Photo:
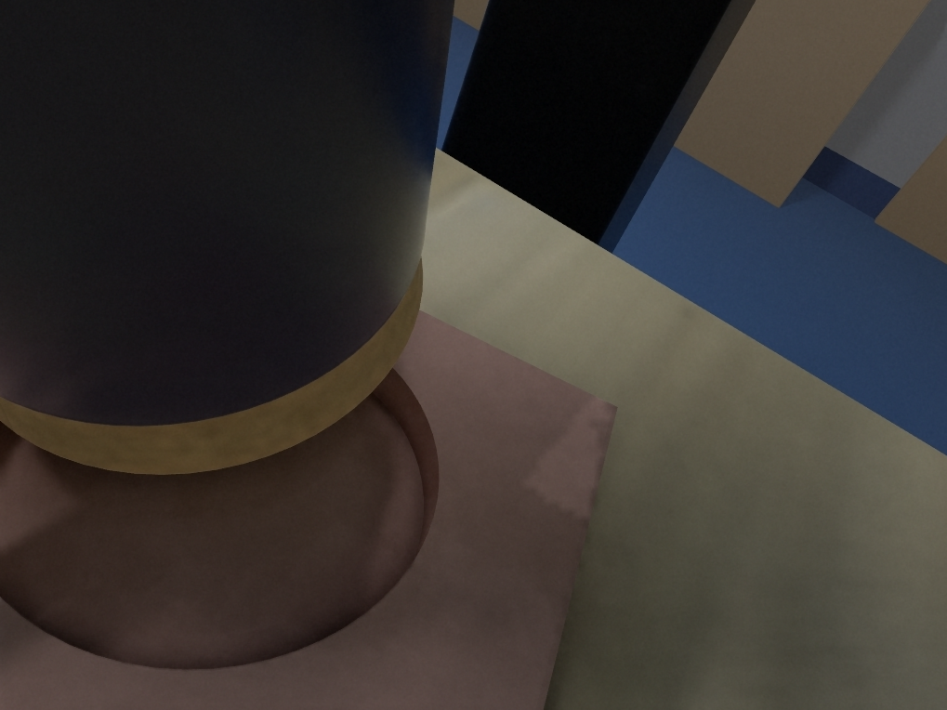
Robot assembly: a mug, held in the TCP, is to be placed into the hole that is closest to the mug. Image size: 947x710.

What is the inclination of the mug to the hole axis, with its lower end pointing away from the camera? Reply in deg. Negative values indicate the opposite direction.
11
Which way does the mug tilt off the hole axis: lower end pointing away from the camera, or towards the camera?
away
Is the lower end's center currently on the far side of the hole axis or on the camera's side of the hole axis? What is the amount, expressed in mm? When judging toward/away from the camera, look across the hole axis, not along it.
far side, 21.8 mm
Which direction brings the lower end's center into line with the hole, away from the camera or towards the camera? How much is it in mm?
towards, 21.8 mm
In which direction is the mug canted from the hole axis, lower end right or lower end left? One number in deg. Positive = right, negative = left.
13
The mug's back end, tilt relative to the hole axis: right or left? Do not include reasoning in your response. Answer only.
left
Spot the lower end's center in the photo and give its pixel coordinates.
[204, 272]
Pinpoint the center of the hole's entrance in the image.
[227, 442]
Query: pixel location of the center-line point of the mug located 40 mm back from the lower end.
[140, 72]
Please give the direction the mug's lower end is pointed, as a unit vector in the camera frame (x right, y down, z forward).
[-0.13, 0.54, 0.83]
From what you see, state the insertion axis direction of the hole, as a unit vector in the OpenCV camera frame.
[-0.31, 0.69, 0.65]
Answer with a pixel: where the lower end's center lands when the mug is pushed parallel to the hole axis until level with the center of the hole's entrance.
[199, 351]
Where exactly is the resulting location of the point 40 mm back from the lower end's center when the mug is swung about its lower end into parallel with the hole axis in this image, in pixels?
[219, 50]
